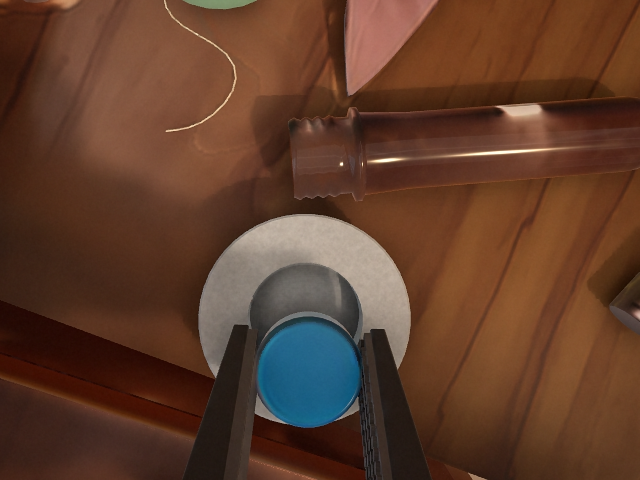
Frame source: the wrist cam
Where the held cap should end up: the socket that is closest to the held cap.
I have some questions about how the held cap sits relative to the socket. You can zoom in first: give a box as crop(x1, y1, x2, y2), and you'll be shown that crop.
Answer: crop(120, 130, 470, 480)
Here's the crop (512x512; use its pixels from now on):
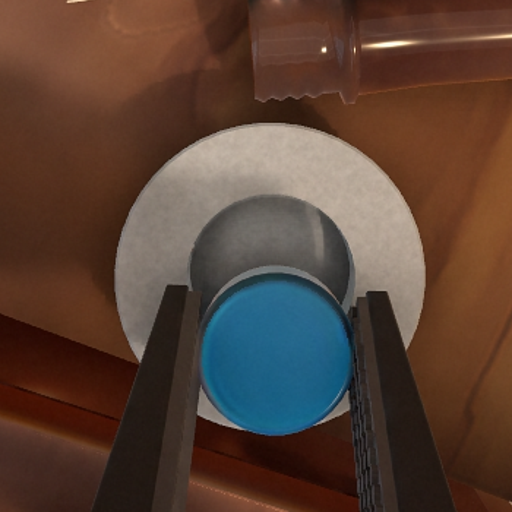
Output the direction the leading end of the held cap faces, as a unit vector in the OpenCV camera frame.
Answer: [-0.03, 0.04, 1.00]
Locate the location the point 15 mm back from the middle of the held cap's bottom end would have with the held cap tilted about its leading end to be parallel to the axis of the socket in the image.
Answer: [276, 354]
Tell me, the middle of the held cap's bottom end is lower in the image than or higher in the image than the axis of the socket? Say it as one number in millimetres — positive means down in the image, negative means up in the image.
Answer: 13
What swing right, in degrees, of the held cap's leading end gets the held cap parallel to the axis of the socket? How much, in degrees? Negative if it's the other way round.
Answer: -1
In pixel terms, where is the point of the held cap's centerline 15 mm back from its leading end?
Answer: [275, 350]
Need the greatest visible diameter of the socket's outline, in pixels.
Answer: 170
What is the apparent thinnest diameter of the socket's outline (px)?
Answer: 167
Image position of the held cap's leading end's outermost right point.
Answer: [347, 338]
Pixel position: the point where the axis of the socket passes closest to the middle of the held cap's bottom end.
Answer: [271, 280]
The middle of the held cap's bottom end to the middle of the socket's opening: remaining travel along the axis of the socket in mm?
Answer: Hard to tell from nearly end-on: about 0 to 16 mm. A look from the side would settle it.
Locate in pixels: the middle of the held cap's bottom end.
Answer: [274, 338]
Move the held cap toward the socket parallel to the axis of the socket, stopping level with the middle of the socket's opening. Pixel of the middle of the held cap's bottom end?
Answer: [274, 335]
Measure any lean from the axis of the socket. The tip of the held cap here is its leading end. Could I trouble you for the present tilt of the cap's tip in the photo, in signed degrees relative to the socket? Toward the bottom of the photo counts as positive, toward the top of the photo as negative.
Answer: +4°
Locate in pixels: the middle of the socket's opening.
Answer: [271, 278]
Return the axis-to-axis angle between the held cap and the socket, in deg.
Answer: 4
